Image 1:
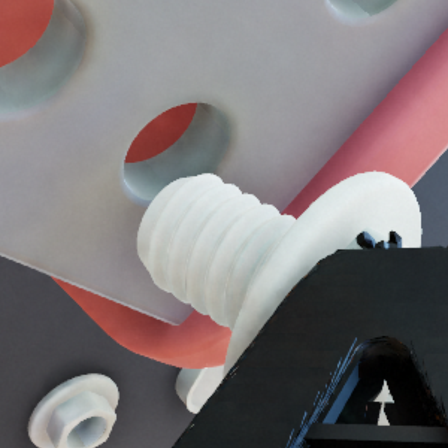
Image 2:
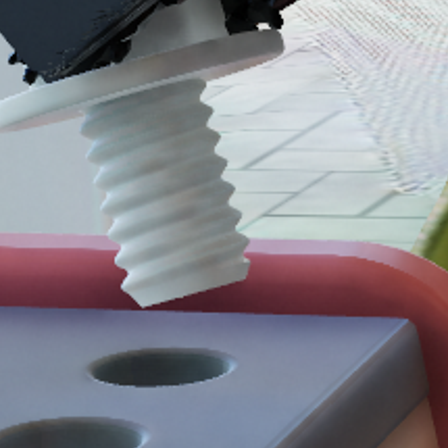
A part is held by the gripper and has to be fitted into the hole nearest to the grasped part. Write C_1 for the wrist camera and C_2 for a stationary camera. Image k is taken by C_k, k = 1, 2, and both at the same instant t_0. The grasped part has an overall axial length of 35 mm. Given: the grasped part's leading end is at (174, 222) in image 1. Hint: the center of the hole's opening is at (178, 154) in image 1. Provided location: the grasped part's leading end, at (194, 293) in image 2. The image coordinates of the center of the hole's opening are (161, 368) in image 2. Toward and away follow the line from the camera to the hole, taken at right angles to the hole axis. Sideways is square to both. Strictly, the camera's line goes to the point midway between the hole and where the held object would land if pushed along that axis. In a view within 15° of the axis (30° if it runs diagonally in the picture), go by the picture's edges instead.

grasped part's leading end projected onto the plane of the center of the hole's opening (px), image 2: (199, 375)
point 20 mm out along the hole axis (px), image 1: (260, 248)

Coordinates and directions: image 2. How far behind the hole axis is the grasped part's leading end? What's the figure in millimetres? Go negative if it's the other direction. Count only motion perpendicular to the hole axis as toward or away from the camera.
-4
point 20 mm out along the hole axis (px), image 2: (150, 194)

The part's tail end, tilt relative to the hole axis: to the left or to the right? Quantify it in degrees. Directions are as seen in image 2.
11.6° left

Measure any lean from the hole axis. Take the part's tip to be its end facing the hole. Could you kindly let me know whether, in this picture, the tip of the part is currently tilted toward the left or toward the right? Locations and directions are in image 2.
The tip is tilted toward the right.

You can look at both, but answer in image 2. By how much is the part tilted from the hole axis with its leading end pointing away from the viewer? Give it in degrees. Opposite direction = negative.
-13.7
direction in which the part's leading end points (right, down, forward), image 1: [-0.79, -0.38, 0.48]
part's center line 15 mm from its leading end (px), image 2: (158, 163)
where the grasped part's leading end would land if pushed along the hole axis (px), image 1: (138, 178)
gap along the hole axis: 10 mm
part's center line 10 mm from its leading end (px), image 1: (235, 257)

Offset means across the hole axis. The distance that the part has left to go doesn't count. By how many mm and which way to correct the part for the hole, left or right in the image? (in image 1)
6 mm right
